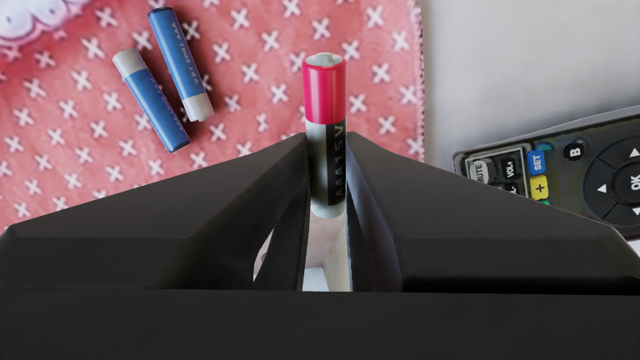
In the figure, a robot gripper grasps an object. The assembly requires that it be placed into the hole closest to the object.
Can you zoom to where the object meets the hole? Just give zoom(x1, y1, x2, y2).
zoom(200, 110, 440, 350)
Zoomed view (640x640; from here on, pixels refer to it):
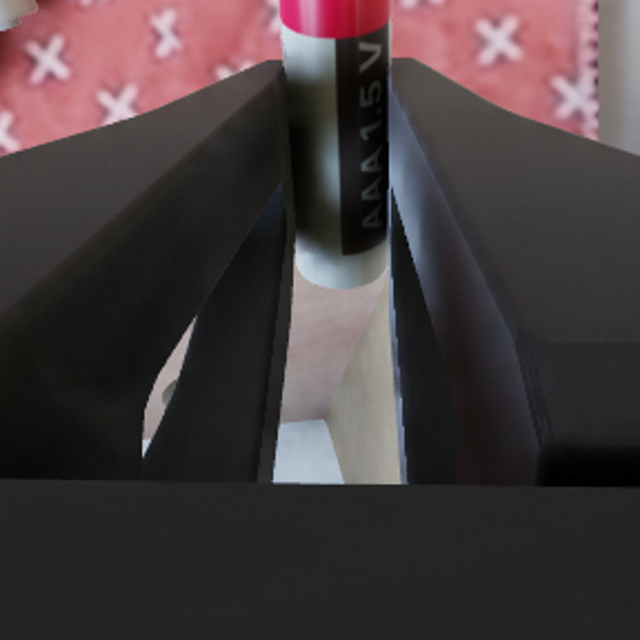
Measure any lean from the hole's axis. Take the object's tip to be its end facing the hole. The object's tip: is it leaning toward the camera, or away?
away
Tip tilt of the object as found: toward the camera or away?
As found, the tip is tilted 22° away from the camera.
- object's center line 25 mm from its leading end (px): x=336, y=58
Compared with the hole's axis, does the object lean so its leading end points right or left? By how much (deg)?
left, 9 degrees
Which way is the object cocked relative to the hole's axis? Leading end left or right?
left
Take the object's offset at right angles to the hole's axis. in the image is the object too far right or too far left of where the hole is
too far right
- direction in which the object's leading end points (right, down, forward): [0.04, 0.82, 0.58]
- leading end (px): x=343, y=262
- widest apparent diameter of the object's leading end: 94 px
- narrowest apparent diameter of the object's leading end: 60 px
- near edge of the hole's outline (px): x=213, y=404
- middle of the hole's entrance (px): x=211, y=382
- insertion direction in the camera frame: [0.26, 0.93, 0.25]
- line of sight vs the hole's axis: 67 degrees
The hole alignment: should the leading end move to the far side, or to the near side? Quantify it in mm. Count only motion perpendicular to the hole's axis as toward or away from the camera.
near side, 0.4 mm
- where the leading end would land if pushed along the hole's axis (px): x=363, y=334
